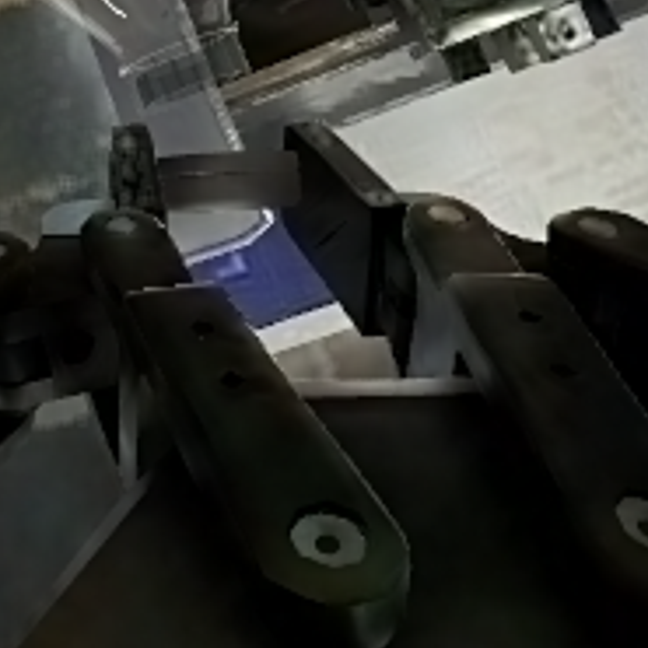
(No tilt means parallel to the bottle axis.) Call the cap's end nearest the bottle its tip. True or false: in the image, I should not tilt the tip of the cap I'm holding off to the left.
False
